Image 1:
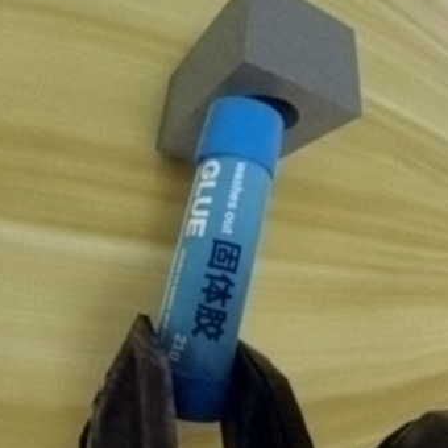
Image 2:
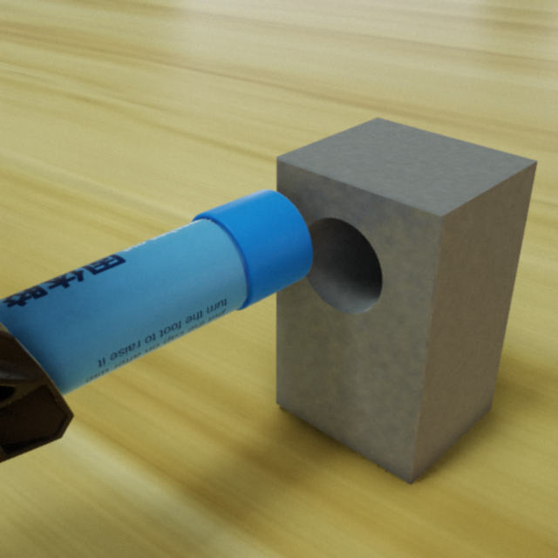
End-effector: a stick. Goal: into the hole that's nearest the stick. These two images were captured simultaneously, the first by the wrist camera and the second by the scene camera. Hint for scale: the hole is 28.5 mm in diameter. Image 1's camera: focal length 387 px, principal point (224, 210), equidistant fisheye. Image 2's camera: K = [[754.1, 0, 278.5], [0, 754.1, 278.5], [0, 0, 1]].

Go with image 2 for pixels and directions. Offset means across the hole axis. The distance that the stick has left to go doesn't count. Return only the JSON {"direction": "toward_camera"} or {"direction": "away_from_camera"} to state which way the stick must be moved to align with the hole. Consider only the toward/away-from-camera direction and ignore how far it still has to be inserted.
{"direction": "toward_camera"}
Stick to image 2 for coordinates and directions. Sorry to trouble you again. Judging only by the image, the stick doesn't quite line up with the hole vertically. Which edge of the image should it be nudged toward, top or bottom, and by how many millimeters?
Bottom, 15 mm
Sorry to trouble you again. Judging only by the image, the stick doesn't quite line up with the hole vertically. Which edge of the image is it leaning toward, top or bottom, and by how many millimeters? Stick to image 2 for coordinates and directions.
Top, 15 mm
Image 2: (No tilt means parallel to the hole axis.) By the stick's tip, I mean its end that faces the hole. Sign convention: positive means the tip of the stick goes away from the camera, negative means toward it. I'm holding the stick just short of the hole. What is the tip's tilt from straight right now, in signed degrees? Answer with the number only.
-6.4
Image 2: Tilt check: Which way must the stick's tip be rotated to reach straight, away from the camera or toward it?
The tip must be rotated 6.4° away from the camera.
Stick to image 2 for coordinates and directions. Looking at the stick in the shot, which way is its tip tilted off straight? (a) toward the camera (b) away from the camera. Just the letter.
a
